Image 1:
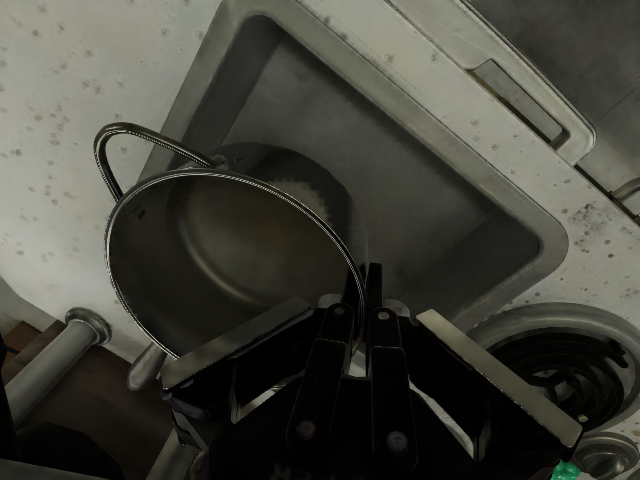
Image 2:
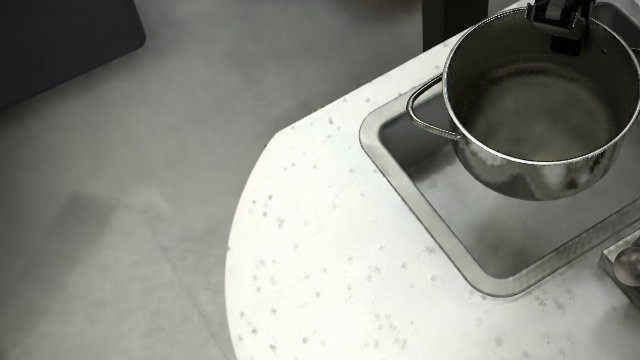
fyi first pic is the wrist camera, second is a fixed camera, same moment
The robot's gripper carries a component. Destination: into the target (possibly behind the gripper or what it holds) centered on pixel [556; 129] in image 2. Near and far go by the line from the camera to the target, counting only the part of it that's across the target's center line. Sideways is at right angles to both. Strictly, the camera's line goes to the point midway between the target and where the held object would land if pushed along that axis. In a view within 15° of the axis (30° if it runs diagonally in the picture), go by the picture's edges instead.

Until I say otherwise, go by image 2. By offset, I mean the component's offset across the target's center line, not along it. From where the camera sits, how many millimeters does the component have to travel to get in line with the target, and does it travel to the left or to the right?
15.0 mm, to the right
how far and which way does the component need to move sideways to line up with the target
15.0 mm right
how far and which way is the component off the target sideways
15.0 mm left
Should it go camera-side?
No.
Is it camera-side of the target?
Yes.
